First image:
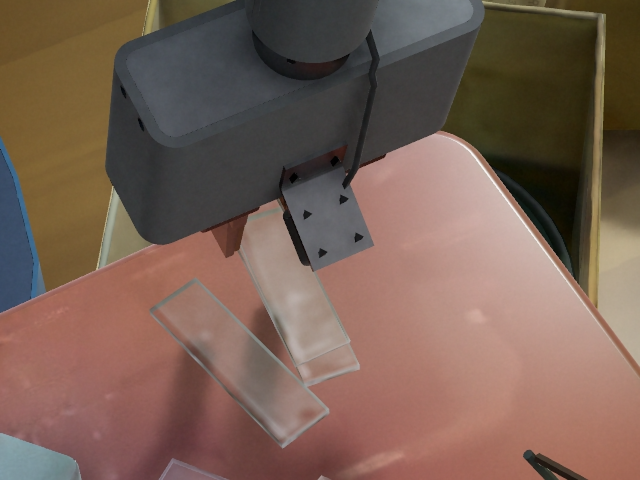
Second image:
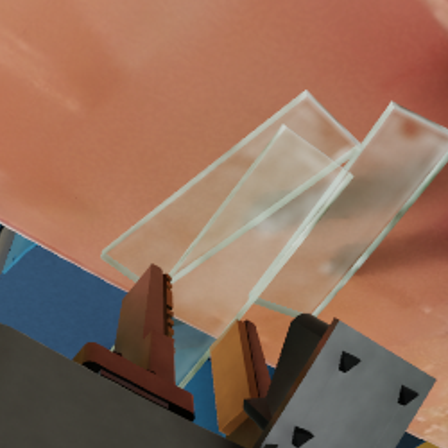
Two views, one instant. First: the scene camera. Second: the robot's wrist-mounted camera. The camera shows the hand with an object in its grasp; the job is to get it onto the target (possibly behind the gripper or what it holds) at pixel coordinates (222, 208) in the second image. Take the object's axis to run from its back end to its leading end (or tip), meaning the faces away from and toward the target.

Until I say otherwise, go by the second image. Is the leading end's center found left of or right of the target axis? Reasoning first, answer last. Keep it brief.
Leading end at [221, 271], target at [222, 208]
Gap along the axis ≈ 20.2 mm
Pushed straight on, it lands at [223, 227]
Its miss has a component of 2.4 px right
Scale that way ≈ 3.16 px/mm
Offset = 2.4 / 3.16 = 0.8 mm
So: right
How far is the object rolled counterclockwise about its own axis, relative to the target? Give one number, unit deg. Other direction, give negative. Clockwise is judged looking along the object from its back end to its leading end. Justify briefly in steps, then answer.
Across its leading end, its midline runs from [134, 380] to [317, 148]
Matched to the target, that would run from [120, 372] to [330, 159]
So it's rolled about 7° counterclockwise
So: 7
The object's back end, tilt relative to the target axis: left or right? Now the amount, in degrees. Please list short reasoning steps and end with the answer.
Leading end at [221, 271]
10 mm back along its center line: [227, 286]
If it were straight, that would be at [220, 295]
The difference has a component of 6.4 px right
At about 3.47 px/mm, that's 6.4 / 3.47 = 1.8 mm
Its back end leans asin(1.8 / 10) = 10° that way, so its leading end points left
So: right, 10 deg
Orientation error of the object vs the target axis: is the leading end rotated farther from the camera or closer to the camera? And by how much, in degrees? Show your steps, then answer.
Leading end at [221, 271]
10 mm back along its center line: [227, 286]
If it were straight, that would be at [220, 295]
The difference has a component of 7.5 px closer to the camera
At about 2.38 px/mm, that's 7.5 / 2.38 = 3.2 mm
Its back end leans asin(3.2 / 10) = 19° that way, so its leading end points farther from the camera
So: farther, 19 deg
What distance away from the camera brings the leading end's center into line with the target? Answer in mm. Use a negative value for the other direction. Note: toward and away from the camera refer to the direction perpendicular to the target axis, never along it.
-7.9
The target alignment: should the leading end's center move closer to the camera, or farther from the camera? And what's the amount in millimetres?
closer, 7.9 mm
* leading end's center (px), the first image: [274, 259]
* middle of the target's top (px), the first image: [293, 291]
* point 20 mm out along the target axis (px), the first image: [291, 264]
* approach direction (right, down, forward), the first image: [0.03, 0.59, 0.81]
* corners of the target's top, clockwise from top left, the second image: [99, 257], [307, 95], [363, 149], [155, 296]
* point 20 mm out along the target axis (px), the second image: [220, 251]
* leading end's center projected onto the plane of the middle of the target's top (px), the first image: [276, 286]
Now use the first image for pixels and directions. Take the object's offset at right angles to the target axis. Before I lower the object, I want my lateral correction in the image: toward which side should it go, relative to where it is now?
The right.
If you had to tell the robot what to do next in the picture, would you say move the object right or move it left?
I'd say move it right.
